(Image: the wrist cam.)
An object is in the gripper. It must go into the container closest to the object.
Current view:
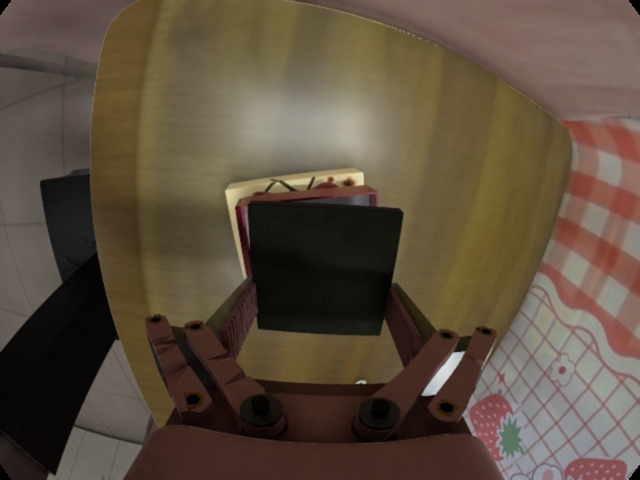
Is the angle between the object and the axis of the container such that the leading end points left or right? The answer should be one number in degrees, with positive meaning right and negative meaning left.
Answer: 12
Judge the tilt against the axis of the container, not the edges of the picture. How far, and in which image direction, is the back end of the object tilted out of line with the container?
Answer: 12° to the left
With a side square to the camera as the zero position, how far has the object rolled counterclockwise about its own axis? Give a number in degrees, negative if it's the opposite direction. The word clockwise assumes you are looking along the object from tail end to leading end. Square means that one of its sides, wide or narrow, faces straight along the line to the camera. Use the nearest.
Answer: 0
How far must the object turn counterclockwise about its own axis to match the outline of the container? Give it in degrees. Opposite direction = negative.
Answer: 6
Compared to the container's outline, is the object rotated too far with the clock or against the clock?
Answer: with
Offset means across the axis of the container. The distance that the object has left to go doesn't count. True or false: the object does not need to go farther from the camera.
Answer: False
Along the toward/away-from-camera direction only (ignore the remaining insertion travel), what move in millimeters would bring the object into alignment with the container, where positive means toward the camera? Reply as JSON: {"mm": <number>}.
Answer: {"mm": -3.1}
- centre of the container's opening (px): (315, 263)
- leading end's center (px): (322, 272)
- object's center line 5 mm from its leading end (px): (322, 277)
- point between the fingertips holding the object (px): (321, 290)
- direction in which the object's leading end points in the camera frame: [0.04, -0.39, 0.92]
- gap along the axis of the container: 18.5 mm
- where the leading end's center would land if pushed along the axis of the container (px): (316, 258)
